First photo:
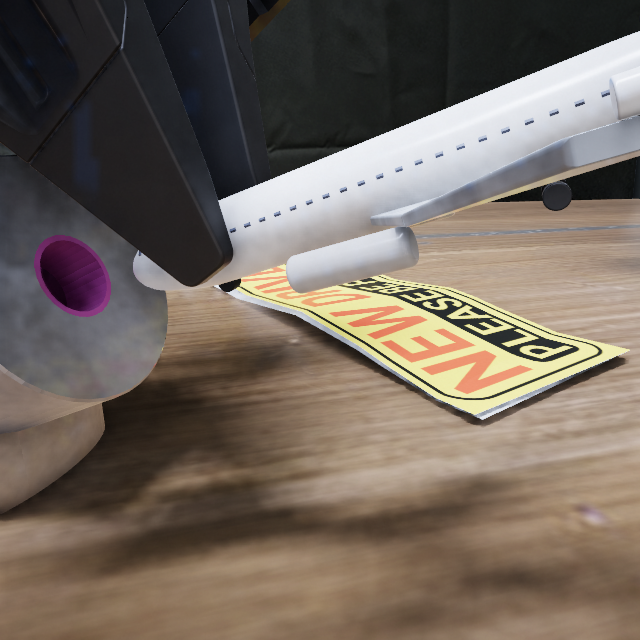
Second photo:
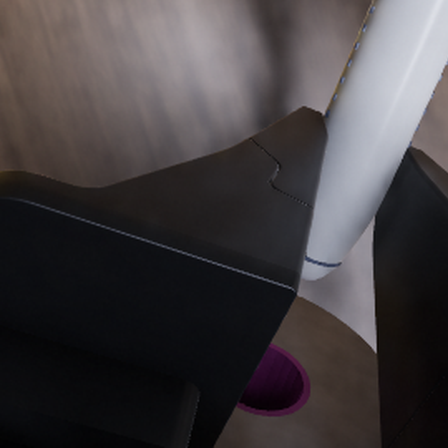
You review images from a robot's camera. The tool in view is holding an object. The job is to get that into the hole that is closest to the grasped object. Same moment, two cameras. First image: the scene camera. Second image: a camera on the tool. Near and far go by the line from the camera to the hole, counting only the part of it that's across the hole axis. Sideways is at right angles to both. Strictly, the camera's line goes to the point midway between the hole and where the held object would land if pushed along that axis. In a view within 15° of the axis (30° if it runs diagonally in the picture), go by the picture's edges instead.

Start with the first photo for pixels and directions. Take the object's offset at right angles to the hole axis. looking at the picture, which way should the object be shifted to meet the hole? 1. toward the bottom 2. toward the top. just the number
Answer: 2
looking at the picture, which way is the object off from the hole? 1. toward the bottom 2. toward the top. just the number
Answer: 1
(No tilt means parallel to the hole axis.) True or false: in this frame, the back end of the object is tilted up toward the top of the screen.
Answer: False
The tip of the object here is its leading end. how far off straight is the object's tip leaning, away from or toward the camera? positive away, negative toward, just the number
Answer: +2°
